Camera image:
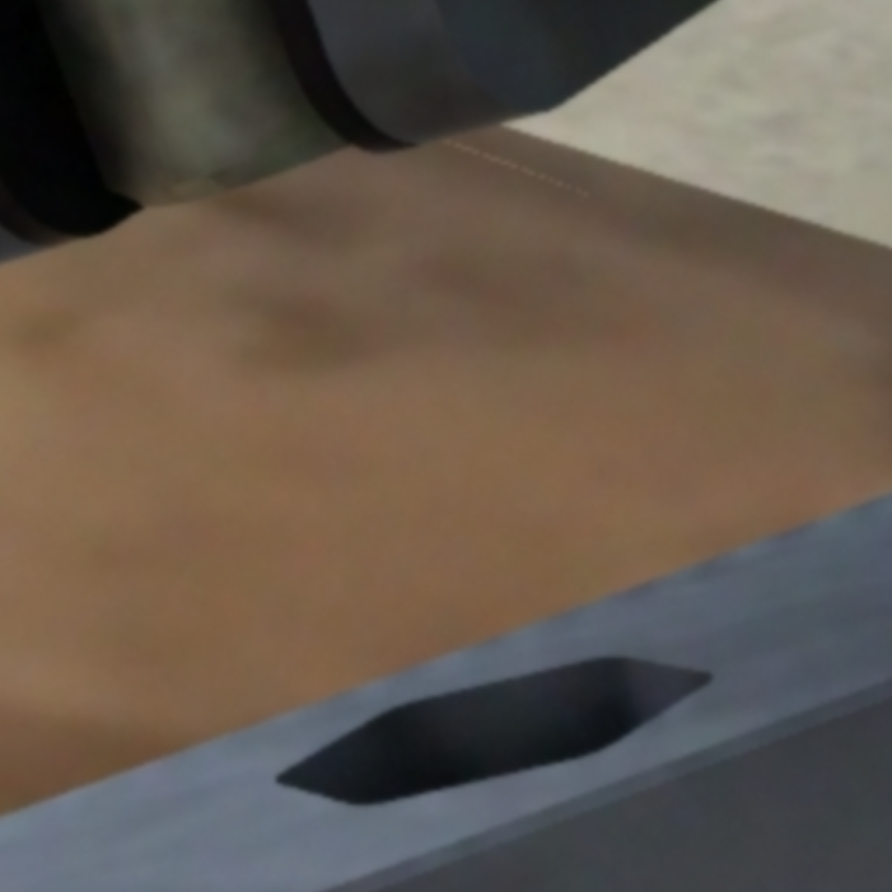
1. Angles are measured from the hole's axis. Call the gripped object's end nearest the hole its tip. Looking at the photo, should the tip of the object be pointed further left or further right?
It should be pointed further left.

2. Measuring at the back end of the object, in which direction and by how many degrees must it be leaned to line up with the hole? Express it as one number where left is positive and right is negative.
-6°

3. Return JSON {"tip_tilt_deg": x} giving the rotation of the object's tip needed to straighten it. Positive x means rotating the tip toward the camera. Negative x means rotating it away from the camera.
{"tip_tilt_deg": 2}

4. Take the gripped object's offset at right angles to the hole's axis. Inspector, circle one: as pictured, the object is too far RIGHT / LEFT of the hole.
Left

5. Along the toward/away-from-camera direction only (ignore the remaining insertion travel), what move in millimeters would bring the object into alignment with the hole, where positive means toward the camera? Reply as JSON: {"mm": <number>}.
{"mm": -1.3}

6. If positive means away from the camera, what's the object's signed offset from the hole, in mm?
-1.3 mm
